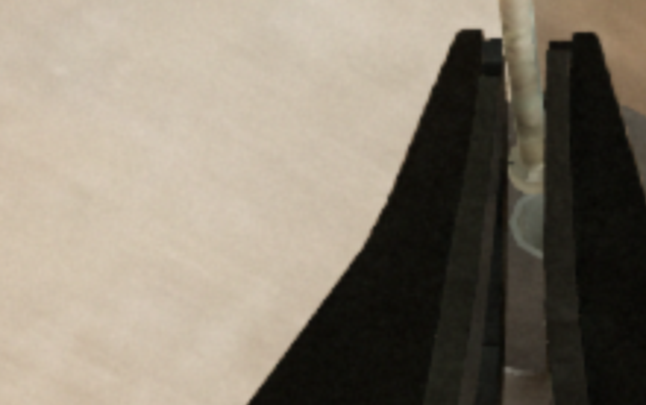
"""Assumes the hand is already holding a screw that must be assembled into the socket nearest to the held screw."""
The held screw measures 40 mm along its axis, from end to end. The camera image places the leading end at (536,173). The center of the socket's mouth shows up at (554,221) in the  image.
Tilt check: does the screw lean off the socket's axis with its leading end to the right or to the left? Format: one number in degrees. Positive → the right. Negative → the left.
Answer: 1
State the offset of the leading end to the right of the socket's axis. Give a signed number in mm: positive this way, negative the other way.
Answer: -1.9
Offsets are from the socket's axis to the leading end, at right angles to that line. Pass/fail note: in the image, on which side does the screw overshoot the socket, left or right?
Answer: Left
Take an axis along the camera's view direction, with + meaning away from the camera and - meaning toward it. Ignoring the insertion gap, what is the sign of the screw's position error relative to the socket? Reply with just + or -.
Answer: -
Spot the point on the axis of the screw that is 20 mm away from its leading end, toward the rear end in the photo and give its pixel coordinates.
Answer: (524,76)
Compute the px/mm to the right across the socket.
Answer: 7.4
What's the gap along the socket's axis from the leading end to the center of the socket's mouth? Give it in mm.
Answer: 21.0 mm
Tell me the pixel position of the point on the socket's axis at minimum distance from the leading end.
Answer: (548,129)
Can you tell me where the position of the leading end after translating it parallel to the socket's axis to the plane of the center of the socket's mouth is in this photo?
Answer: (542,263)
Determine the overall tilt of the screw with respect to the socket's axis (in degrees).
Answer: 3
